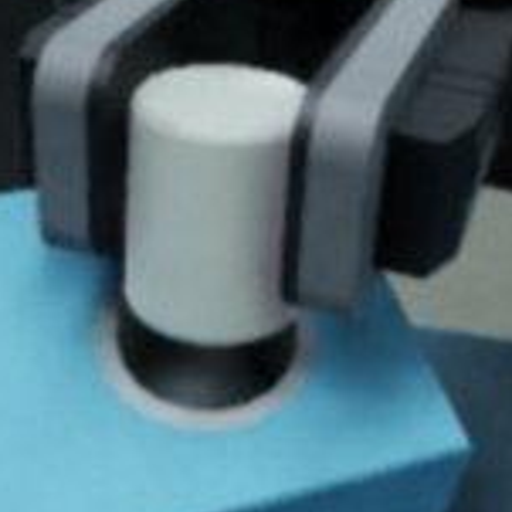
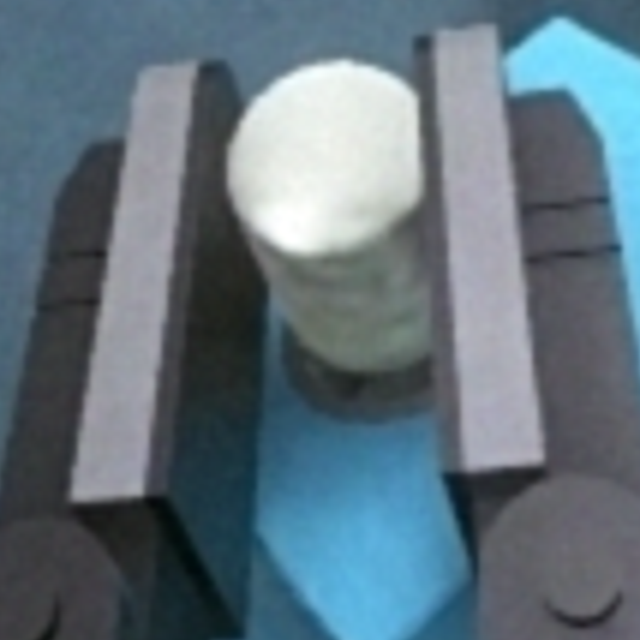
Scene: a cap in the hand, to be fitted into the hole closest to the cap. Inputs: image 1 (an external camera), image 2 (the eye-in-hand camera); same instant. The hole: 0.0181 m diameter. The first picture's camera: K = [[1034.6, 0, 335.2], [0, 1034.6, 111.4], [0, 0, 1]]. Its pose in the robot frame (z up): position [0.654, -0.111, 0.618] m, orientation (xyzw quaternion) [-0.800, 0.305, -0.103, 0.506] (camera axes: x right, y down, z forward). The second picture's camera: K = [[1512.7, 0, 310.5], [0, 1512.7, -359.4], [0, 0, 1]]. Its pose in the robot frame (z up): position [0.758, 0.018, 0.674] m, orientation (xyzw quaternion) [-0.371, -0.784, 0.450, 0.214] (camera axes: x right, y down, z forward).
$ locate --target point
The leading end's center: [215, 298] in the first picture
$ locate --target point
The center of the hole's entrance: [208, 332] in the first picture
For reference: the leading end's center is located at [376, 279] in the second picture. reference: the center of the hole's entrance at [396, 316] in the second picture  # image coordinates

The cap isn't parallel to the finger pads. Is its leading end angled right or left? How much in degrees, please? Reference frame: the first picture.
0°
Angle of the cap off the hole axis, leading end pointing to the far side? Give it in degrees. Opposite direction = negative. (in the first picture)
-19
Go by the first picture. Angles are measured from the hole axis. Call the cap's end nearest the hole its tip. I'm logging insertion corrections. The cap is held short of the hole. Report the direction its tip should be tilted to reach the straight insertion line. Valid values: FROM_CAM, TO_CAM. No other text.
FROM_CAM
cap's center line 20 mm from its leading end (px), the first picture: [228, 110]
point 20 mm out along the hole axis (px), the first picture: [223, 194]
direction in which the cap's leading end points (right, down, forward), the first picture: [-0.10, 0.92, 0.37]
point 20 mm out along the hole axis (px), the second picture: [325, 149]
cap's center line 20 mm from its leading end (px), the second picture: [332, 159]
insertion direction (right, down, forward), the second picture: [0.33, 0.88, 0.35]
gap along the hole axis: 5.1 mm
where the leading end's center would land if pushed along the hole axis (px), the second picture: [393, 320]
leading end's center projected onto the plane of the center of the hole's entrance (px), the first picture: [211, 329]
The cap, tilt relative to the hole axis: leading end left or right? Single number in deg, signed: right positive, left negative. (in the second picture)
-1
